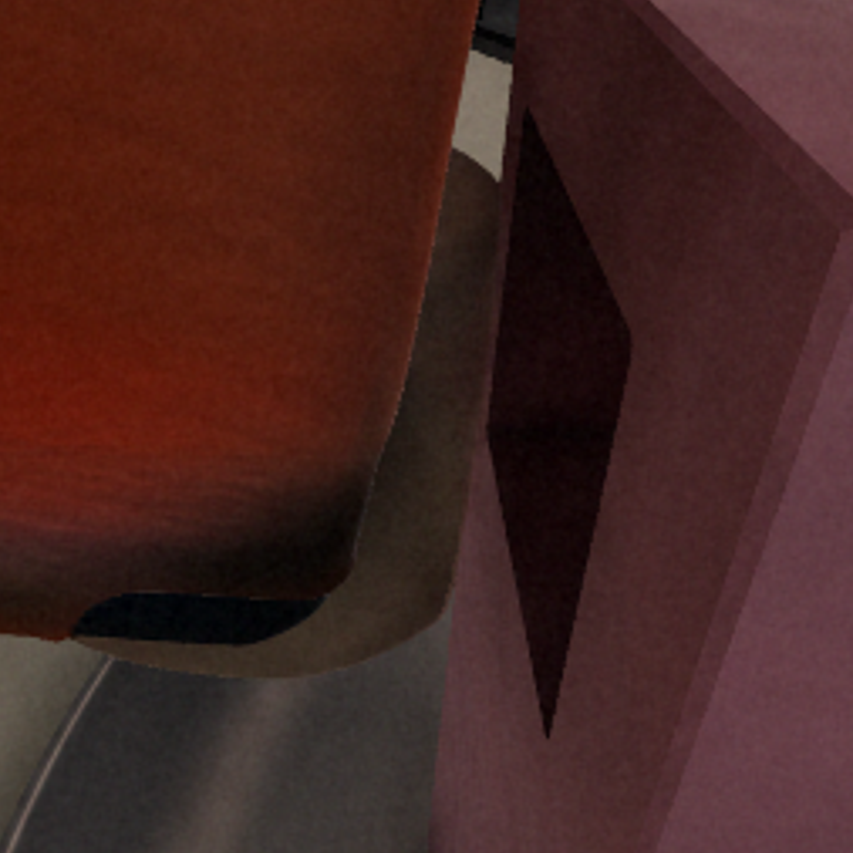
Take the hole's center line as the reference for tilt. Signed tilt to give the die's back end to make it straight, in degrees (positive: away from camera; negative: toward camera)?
-6°
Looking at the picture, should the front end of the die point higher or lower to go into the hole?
higher
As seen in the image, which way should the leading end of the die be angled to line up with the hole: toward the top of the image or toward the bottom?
top
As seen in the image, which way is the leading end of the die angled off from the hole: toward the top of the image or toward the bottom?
bottom
